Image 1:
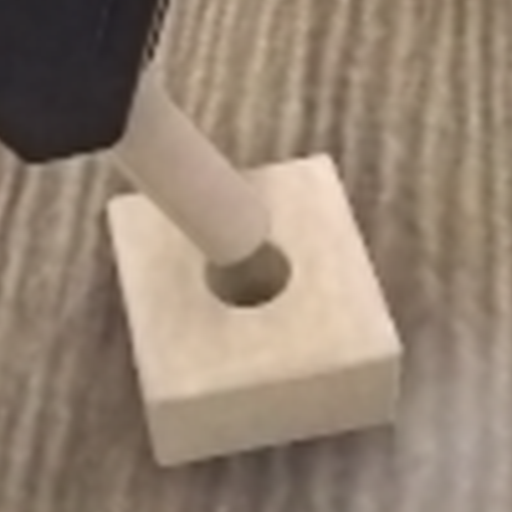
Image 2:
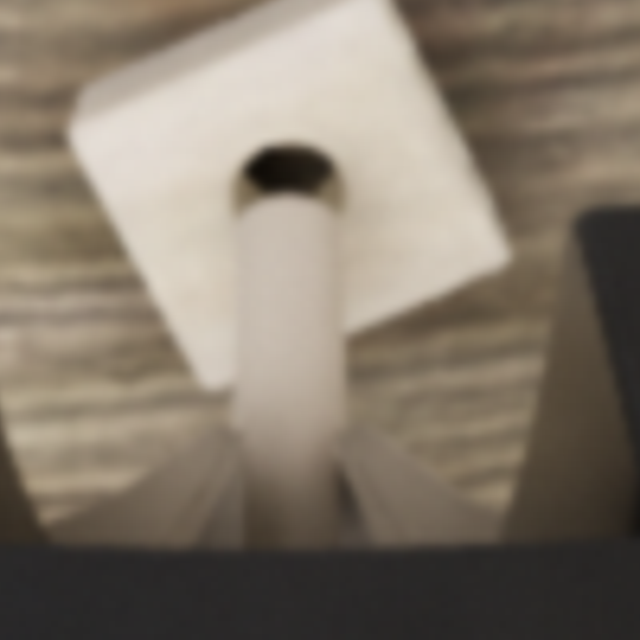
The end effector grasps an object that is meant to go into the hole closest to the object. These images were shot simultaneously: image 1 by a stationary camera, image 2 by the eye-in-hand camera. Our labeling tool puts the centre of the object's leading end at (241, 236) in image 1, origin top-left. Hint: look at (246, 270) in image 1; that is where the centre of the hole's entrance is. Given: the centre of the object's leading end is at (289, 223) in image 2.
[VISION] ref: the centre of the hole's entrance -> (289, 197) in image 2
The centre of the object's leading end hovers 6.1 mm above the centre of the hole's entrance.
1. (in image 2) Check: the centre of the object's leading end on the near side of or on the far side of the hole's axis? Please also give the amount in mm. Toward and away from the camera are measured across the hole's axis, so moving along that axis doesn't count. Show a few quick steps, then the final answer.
Image 2: leading end at (289, 223), hole at (289, 197)
Image 1: leading end at (241, 236), hole at (246, 270)
Let g be the gap along the axis, d the offset away from image 2's camera, and s the offset to the right in image 2
s ≈ -0.1 mm
In image 2 it looks 2.3 mm out along the axis: 0.31 g + 0.95 d = 2.3
In image 1 it looks 3.8 mm out along the axis: 0.59 g + 0.19 d - 0.78 s = 3.8
Solving: g = 6.2 mm, d = 0.4 mm
=> far side, 0.4 mm

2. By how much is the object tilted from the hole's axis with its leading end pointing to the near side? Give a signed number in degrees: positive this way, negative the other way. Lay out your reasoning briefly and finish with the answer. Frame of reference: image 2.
Leading end at (289, 223)
30 mm back along its center line: (287, 524)
If it were straight, that would be at (293, 355)
The difference has a component of 194.9 px to the far side
At about 11.98 px/mm, that's 194.9 / 11.98 = 16.3 mm
Its tail end leans asin(16.3 / 30) = 33° that way, so its leading end points to the near side
=> 33

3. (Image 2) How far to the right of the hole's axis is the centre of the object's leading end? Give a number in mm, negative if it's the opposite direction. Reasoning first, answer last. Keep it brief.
Leading end at (289, 223), hole at (289, 197)
Gap along the axis ≈ 6.1 mm
Pushed straight in, it lands at (288, 201)
Its miss has a component of 1.0 px left
Scale that way ≈ 11.47 px/mm
Offset = 1.0 / 11.47 = 0.1 mm
=> -0.1

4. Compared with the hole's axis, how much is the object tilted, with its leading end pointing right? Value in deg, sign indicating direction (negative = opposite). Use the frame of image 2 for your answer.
2
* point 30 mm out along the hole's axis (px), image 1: (236, 86)
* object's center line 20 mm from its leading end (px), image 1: (133, 119)
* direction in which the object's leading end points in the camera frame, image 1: [0.64, 0.58, 0.51]
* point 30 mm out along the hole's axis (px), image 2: (293, 319)
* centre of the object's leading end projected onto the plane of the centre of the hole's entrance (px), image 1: (243, 268)

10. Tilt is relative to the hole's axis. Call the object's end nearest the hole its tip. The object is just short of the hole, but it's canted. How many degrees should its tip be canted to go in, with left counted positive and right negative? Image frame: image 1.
+31°

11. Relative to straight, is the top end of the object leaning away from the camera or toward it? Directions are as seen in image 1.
It leans 11 degrees away from the camera.

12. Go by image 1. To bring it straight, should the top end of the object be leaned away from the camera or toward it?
Lean it 11 degrees toward the camera.
